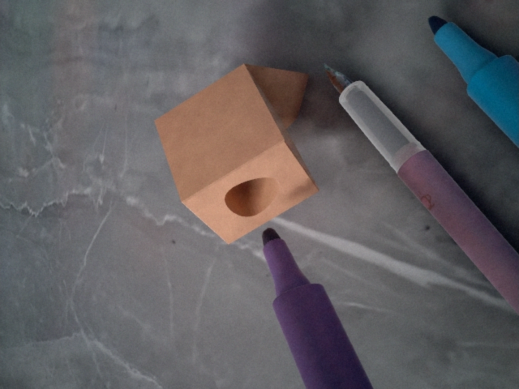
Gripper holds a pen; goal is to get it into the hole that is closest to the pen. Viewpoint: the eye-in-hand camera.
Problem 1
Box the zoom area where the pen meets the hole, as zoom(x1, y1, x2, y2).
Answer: zoom(150, 99, 440, 389)
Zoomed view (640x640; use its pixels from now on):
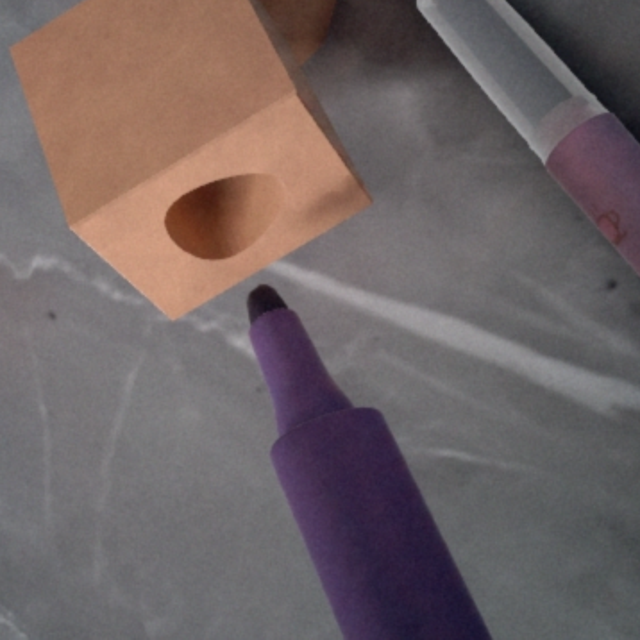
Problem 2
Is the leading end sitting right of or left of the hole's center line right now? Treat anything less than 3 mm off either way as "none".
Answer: none
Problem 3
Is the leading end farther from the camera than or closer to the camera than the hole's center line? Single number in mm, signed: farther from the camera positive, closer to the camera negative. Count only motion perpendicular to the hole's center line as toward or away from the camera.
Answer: 5.3
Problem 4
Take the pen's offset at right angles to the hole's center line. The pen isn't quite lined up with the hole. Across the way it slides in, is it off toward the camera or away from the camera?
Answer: away
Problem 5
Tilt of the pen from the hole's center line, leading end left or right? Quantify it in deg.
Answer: Left, 0.2°
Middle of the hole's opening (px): (225, 216)
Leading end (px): (257, 285)
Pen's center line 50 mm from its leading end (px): (403, 611)
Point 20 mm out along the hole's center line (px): (274, 326)
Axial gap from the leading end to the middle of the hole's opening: 9.2 mm
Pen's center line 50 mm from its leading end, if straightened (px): (401, 611)
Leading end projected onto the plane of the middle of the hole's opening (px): (236, 236)
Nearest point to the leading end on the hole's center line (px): (247, 265)
